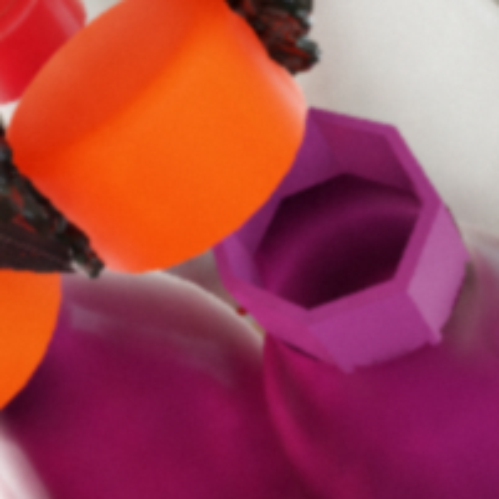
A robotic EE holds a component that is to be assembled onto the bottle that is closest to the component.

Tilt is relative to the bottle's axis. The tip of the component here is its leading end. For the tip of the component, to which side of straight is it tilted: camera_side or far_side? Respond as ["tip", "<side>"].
["tip", "camera_side"]
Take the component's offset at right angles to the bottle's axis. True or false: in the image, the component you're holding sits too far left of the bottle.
True
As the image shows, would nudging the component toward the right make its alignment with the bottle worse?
No
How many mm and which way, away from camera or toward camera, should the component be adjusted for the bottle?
10 mm toward the camera.
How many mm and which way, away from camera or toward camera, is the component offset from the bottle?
10 mm away from the camera.
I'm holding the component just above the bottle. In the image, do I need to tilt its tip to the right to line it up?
No
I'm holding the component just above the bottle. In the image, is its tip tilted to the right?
Yes
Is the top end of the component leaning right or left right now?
Left
